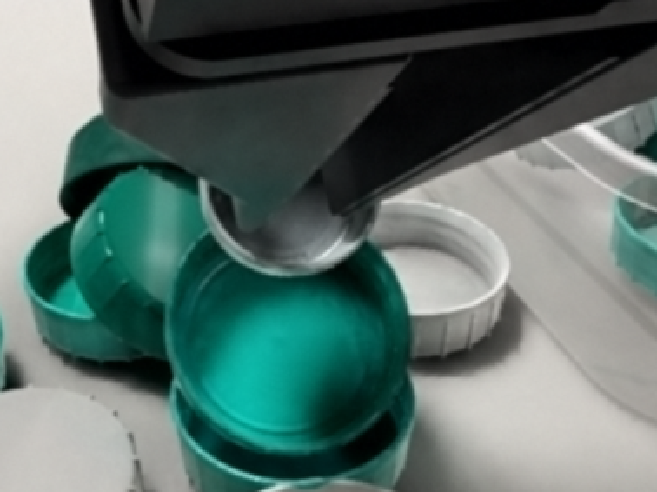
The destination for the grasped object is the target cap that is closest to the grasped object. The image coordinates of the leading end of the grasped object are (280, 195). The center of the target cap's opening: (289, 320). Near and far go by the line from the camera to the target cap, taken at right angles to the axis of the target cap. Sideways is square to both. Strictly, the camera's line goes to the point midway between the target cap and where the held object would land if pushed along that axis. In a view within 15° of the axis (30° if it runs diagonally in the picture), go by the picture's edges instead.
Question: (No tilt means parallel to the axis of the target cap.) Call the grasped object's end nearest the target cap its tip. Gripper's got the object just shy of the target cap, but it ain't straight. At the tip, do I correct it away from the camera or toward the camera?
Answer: Toward
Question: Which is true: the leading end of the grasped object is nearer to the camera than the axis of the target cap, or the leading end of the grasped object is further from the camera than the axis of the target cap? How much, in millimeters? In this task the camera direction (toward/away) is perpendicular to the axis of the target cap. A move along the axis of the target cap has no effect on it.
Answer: further, 15 mm
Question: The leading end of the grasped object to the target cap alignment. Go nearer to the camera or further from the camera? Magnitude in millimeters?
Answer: nearer, 15 mm
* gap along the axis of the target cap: 11 mm
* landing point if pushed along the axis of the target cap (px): (270, 220)
